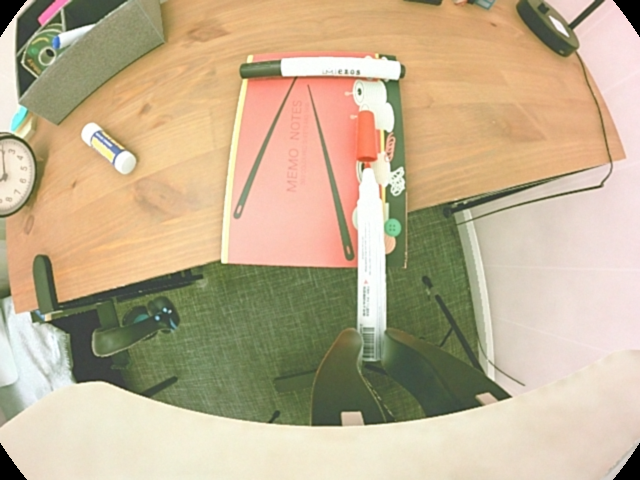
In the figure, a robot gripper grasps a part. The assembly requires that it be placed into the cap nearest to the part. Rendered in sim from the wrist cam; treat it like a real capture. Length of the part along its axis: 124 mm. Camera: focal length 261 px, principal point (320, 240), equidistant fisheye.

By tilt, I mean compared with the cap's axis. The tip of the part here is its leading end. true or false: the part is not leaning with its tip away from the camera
false

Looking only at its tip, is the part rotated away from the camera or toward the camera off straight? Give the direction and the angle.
Away from the camera, 15°

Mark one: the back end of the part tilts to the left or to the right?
right

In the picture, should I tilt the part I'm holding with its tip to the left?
No

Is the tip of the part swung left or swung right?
It's swung left.
